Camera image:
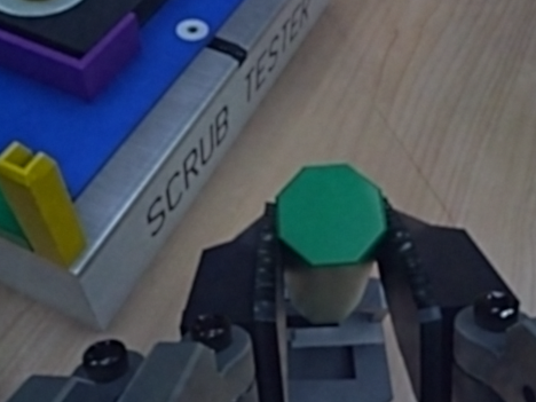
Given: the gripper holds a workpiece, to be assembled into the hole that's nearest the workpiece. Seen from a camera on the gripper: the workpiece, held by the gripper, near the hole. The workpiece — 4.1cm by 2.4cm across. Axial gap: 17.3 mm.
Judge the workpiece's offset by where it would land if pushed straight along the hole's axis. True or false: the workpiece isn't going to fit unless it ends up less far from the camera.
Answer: True
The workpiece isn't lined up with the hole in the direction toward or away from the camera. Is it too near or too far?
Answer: Too far
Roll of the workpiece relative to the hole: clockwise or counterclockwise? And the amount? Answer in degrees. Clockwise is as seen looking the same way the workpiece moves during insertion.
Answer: 1 deg counterclockwise
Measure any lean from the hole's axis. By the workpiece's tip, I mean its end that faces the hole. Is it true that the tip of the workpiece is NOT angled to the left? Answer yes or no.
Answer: yes
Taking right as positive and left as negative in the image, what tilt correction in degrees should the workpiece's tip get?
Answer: -3°
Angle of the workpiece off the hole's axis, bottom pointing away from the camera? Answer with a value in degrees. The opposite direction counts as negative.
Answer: 17
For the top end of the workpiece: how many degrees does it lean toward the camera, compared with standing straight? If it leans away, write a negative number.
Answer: +17°
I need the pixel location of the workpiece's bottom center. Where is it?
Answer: [324, 313]
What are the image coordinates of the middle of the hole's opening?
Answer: [297, 346]
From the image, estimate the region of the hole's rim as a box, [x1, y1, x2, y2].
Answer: [242, 315, 356, 380]
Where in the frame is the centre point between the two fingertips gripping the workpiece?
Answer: [322, 218]
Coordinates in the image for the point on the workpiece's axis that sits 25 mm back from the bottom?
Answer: [325, 301]
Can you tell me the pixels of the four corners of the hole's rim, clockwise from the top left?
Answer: [242, 315], [349, 315], [356, 379], [242, 380]
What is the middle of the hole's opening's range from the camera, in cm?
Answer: 23.0 cm
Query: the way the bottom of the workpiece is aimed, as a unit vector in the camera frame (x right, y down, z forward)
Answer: [0.07, 0.36, 0.93]
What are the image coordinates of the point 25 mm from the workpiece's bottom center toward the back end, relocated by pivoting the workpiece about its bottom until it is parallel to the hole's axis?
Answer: [334, 282]
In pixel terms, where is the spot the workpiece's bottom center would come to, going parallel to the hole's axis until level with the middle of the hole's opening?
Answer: [318, 332]
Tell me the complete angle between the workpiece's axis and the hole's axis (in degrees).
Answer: 17
